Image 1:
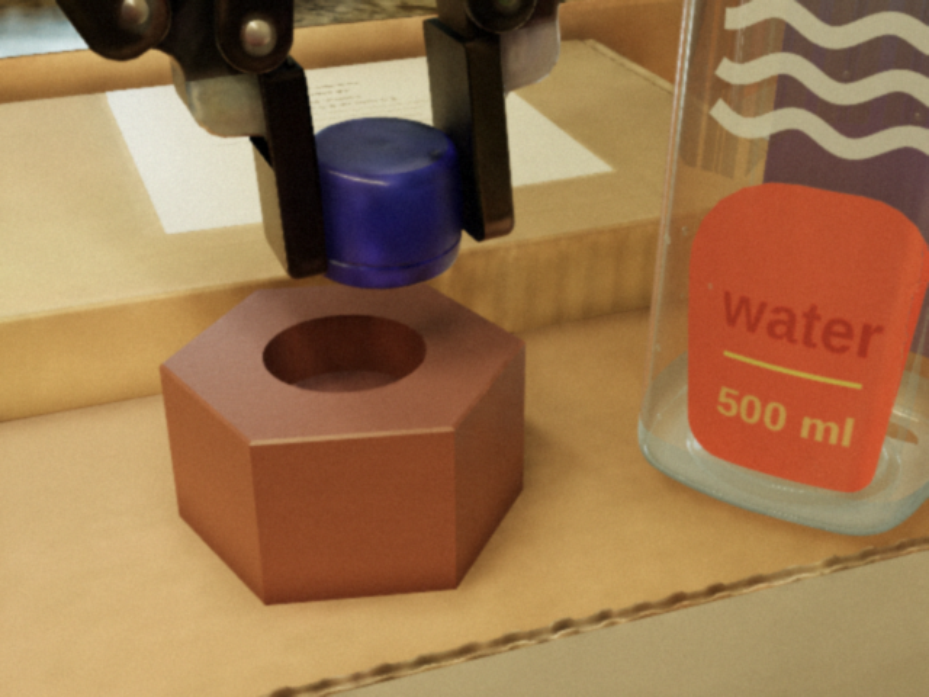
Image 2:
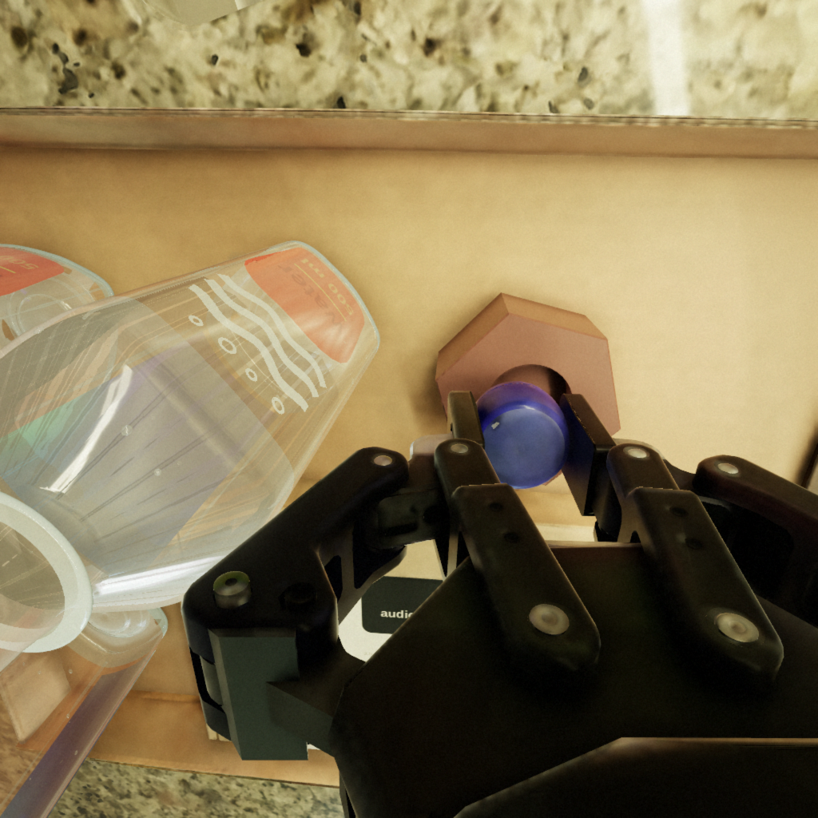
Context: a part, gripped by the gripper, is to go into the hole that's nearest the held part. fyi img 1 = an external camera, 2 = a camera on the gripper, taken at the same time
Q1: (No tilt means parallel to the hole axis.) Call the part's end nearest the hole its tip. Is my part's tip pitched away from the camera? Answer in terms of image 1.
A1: Yes.
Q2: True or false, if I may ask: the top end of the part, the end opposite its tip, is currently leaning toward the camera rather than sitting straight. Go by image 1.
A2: True
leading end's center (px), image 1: x=381, y=251
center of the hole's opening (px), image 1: x=344, y=351
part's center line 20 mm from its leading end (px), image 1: x=379, y=153
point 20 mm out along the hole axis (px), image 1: x=339, y=257
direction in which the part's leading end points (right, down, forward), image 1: [-0.02, 0.84, 0.55]
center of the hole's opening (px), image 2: x=528, y=405
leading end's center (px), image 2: x=513, y=423
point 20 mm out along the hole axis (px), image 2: x=535, y=428
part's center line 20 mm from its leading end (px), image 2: x=521, y=446
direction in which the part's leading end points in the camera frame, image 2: [0.08, -0.31, 0.95]
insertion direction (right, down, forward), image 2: [0.09, -0.40, 0.91]
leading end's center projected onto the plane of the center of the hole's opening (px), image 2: x=508, y=399
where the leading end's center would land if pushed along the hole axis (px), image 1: x=385, y=349
